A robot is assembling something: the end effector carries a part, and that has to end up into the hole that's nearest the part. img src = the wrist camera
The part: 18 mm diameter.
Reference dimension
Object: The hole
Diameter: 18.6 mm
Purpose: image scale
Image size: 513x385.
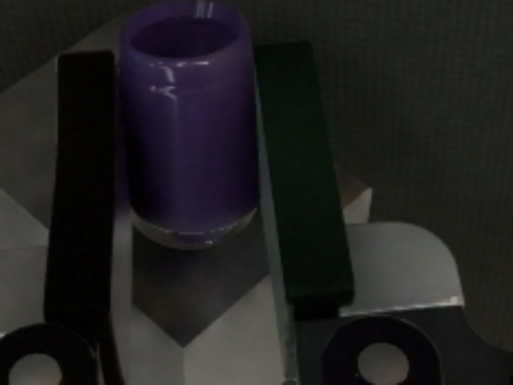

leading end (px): [197, 223]
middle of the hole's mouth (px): [191, 195]
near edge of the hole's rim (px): [193, 249]
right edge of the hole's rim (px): [257, 192]
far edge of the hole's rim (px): [189, 144]
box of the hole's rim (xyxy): [124, 144, 257, 249]
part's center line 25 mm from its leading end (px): [186, 62]
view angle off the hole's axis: 38°
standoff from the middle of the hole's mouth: 3.5 mm
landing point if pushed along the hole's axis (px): [198, 238]

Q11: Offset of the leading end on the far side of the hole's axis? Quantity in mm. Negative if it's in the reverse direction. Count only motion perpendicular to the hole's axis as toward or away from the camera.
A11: -7.5

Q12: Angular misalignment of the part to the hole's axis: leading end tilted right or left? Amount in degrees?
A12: right, 2°

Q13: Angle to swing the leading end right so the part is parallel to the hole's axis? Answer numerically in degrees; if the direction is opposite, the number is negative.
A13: -2

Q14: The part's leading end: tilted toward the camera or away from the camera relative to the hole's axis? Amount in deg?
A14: toward, 14°

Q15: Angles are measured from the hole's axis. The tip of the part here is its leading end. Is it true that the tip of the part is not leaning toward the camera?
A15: No

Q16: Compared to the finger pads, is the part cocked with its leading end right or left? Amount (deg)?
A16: 0°
